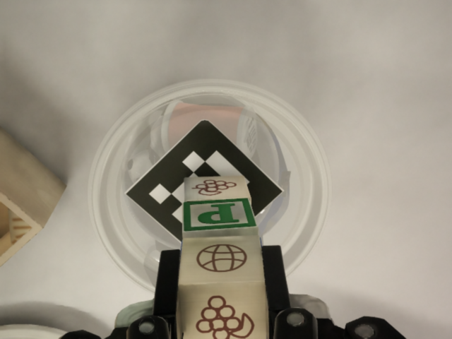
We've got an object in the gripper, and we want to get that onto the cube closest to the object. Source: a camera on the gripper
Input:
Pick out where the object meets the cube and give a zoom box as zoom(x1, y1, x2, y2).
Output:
zoom(170, 170, 320, 320)
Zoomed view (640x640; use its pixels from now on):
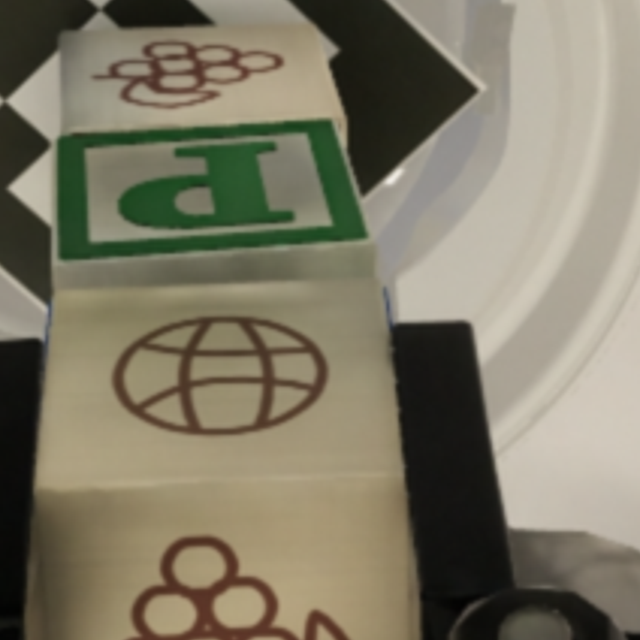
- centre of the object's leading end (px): [223, 422]
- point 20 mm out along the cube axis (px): [238, 513]
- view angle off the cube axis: 30°
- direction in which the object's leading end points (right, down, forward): [-0.02, -0.40, 0.92]
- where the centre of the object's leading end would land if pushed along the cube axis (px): [219, 394]
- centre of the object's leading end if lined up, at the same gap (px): [225, 422]
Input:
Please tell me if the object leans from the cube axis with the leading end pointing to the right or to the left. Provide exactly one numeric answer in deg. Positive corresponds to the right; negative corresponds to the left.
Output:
4
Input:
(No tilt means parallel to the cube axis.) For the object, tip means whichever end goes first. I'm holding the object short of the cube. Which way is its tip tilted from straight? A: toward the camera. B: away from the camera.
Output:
A
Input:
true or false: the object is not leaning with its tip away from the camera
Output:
true
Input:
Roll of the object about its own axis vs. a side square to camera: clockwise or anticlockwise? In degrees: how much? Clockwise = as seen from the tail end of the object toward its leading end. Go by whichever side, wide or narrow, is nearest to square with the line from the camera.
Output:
1° anticlockwise
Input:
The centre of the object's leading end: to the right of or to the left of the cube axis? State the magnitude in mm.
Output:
0.2 mm left
